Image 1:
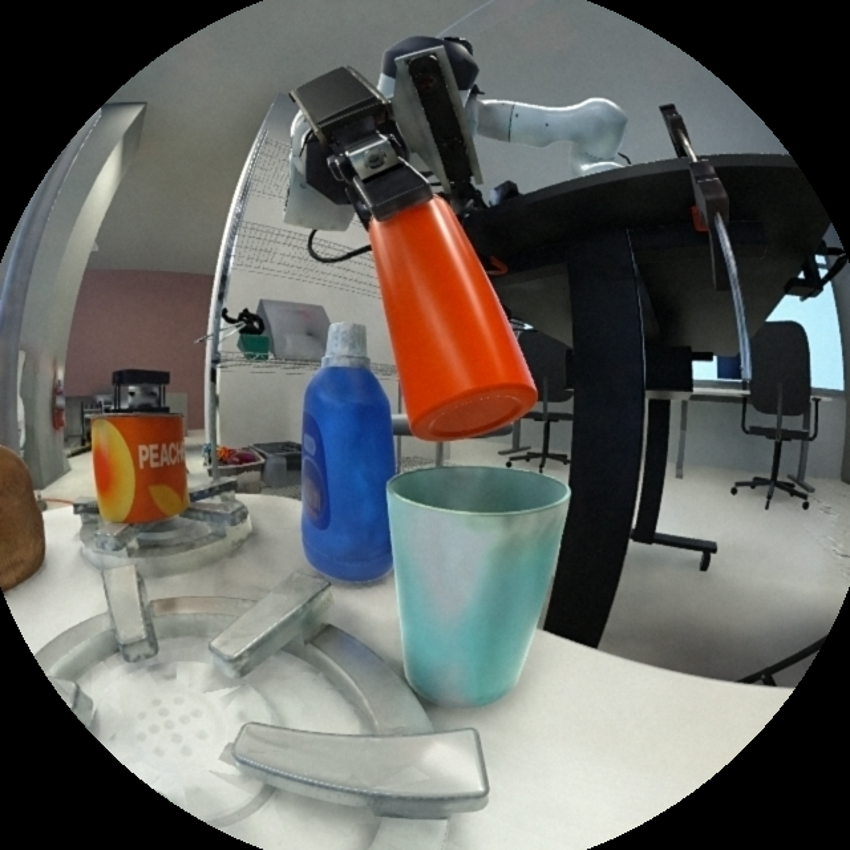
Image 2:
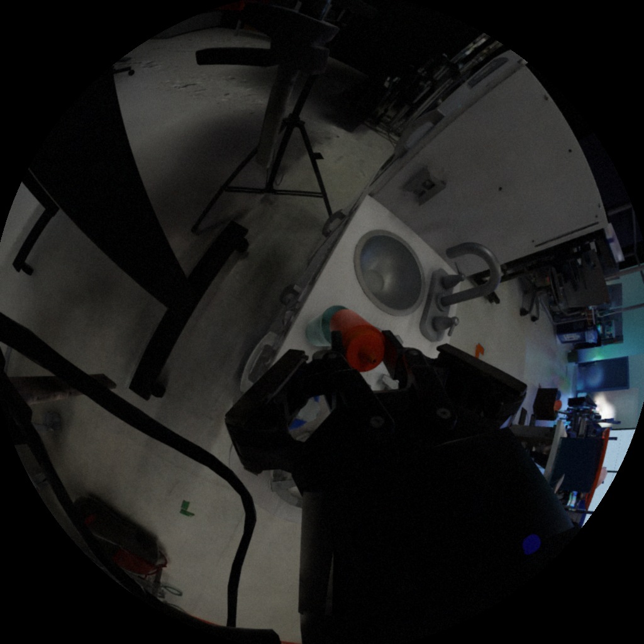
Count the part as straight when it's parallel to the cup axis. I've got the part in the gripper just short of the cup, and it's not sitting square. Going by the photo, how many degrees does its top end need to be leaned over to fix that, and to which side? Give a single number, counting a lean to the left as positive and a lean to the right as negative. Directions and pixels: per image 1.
-17°
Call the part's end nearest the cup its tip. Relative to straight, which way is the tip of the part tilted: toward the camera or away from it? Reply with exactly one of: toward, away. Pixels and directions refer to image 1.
toward
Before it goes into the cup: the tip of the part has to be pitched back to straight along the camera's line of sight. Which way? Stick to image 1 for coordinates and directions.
Away from the lens
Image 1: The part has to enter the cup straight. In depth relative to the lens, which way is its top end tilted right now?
Away from the lens
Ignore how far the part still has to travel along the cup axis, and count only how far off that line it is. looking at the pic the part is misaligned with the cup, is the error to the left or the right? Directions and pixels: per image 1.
to the left
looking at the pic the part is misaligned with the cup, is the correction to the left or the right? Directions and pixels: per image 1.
to the right
